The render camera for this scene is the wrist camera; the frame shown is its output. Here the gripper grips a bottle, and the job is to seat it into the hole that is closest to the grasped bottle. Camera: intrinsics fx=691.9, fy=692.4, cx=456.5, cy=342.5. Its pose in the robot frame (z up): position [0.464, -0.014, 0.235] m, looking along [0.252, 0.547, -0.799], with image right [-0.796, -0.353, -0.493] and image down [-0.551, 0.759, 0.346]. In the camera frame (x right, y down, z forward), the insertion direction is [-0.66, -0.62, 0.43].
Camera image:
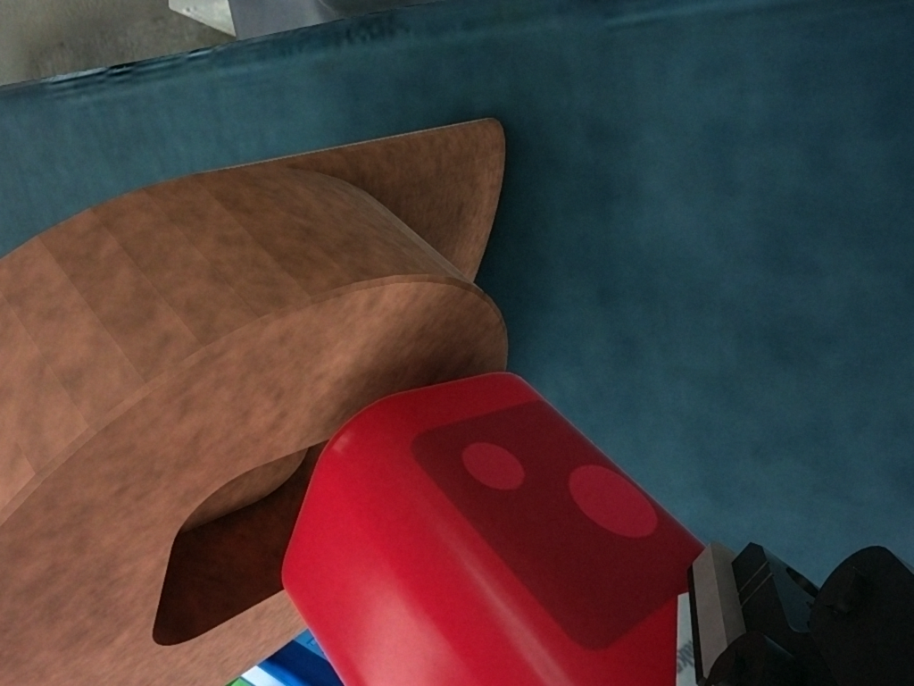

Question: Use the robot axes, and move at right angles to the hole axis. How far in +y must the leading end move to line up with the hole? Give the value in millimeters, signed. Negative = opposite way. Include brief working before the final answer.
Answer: Move right ≈ -29.4 mm, along [-0.18, -0.59, -0.79]
Move away from the camera ≈ 5.3 mm, along [-0.13, 0.81, -0.57]
y: -29.4 × -0.59 + 5.3 × 0.81 = 21.6 mm
So: 21.6
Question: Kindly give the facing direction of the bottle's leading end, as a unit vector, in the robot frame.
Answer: [0.94, 0.07, -0.32]
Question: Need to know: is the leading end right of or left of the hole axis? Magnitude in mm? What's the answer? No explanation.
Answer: 29.4 mm right
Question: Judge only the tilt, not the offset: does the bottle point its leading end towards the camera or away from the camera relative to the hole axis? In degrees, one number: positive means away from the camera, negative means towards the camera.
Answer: 6
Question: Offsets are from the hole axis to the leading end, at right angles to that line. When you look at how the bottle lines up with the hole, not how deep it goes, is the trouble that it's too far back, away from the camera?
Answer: No
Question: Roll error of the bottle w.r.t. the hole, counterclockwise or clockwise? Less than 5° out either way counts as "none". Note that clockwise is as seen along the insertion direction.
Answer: none
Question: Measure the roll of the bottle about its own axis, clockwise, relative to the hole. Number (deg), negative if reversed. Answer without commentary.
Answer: 2
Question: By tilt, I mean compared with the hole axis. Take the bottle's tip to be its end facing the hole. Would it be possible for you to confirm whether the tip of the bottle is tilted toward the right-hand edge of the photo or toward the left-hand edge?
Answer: It is tilted toward the right-hand edge.
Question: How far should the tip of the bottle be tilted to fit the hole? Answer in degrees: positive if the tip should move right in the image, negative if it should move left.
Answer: -2°
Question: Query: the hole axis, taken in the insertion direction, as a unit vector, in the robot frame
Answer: [0.97, 0.00, -0.23]
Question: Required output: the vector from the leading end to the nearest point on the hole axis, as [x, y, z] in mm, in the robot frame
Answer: [4.7, 21.5, 20.2]
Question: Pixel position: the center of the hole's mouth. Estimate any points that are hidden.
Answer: (285, 531)
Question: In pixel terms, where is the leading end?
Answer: (401, 472)
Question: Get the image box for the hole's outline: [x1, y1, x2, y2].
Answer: [144, 404, 417, 666]
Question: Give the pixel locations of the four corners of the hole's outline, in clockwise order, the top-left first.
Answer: (183, 495), (417, 404), (349, 553), (144, 666)
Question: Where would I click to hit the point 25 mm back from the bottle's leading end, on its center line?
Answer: (466, 550)
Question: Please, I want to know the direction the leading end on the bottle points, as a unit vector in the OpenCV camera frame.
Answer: [-0.62, -0.58, 0.53]
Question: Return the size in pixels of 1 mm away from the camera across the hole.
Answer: 1.7
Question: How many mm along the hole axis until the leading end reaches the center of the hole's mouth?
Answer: 10.4 mm
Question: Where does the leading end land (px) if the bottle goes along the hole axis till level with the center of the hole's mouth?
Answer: (375, 443)
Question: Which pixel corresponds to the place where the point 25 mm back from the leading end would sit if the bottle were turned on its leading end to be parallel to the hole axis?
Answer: (471, 550)
